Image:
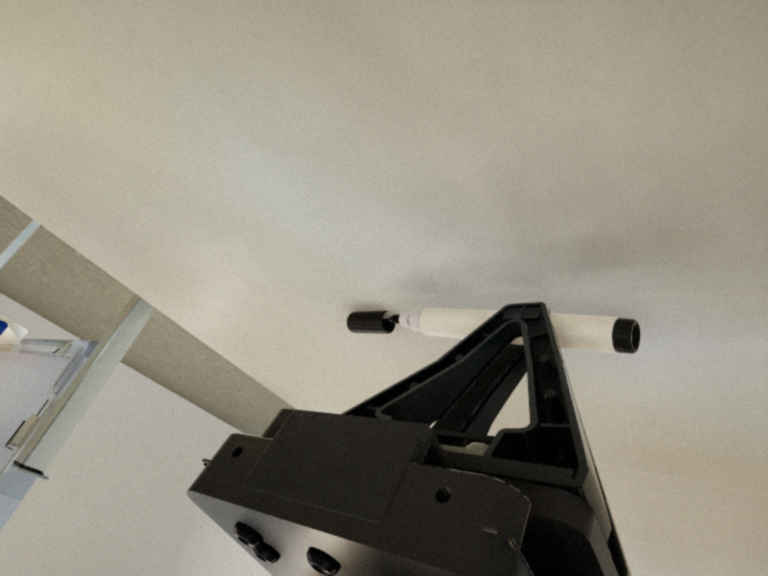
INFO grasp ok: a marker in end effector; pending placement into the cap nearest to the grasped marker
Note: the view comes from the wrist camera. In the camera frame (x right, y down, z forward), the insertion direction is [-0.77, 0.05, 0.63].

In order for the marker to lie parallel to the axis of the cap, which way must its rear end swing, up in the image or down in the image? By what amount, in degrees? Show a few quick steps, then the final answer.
Leading end at (389, 318)
50 mm back along its center line: (494, 326)
If it were straight, that would be at (498, 316)
The difference has a component of 9.4 px down in the image
At about 2.82 px/mm, that's 9.4 / 2.82 = 3.3 mm
Its rear end leans asin(3.3 / 50) = 4° that way, so its leading end points up in the image
Answer: up, 4°
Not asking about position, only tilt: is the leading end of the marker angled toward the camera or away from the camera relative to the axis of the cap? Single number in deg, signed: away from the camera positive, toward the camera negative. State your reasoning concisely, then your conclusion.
Leading end at (389, 318)
50 mm back along its center line: (494, 326)
If it were straight, that would be at (498, 316)
The difference has a component of 4.1 px toward the camera
At about 1.28 px/mm, that's 4.1 / 1.28 = 3.2 mm
Its rear end leans asin(3.2 / 50) = 4° that way, so its leading end points away from the camera
Answer: 4
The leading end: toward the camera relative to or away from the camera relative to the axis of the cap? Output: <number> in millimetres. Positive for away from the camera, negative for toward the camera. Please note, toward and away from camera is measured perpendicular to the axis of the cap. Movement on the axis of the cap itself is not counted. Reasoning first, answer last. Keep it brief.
Leading end at (389, 318), cap at (388, 322)
Gap along the axis ≈ 10.2 mm
Pushed straight in, it lands at (371, 318)
Its miss has a component of 17.2 px toward the camera
Scale that way ≈ 1.43 px/mm
Offset = 17.2 / 1.43 = 12.0 mm
Answer: -12.0
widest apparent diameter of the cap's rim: 20 px
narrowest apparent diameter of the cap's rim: 12 px
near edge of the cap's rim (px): (382, 322)
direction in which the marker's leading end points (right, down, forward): [-0.73, -0.01, 0.68]
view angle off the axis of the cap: 51°
